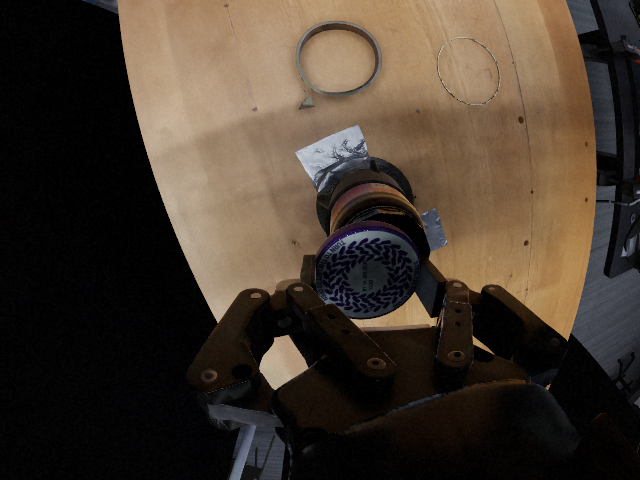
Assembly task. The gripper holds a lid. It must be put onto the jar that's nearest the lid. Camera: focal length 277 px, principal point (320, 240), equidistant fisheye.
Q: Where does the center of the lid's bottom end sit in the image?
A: (366, 269)
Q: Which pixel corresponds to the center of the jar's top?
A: (384, 258)
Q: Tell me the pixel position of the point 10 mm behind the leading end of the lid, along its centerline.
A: (368, 279)
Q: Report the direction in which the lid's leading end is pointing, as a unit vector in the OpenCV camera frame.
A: [-0.01, -0.45, 0.89]
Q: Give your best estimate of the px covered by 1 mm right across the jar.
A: 1.6
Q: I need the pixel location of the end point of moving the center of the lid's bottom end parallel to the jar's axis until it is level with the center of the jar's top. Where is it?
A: (365, 266)
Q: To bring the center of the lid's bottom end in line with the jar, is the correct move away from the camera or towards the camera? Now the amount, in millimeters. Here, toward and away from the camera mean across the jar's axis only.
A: Towards, 1.3 mm
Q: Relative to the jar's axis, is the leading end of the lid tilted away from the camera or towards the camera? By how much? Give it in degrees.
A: Towards, 6°
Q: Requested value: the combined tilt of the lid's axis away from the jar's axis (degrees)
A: 6°
